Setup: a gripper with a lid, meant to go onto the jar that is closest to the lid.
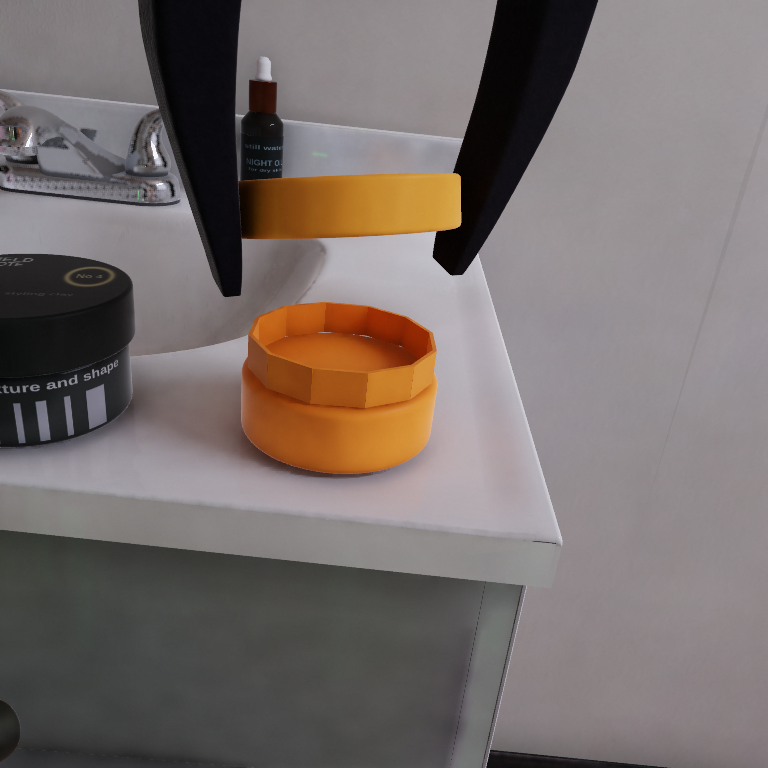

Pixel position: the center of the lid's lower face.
(345, 231)

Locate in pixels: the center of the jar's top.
(344, 332)

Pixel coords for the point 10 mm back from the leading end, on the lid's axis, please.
(343, 199)

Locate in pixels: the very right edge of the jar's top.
(437, 340)

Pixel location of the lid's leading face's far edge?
(348, 226)

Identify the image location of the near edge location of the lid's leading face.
(341, 237)

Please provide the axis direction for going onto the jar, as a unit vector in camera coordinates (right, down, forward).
[-0.10, 0.90, 0.43]

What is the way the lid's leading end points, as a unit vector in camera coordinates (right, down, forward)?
[0.04, 0.96, 0.26]

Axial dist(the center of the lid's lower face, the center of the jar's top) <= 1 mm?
no

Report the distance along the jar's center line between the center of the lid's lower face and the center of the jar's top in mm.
38.0 mm

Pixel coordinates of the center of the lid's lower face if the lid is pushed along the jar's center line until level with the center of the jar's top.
(337, 340)

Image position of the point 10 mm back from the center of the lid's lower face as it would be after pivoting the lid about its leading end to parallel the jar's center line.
(347, 199)

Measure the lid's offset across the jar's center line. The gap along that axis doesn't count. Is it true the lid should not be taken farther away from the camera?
No

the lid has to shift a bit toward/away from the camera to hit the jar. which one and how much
away, 7.8 mm

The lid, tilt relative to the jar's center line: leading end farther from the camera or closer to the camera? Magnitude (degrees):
11° closer

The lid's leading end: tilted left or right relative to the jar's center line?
right

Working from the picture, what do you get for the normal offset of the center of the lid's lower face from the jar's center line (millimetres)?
8.1
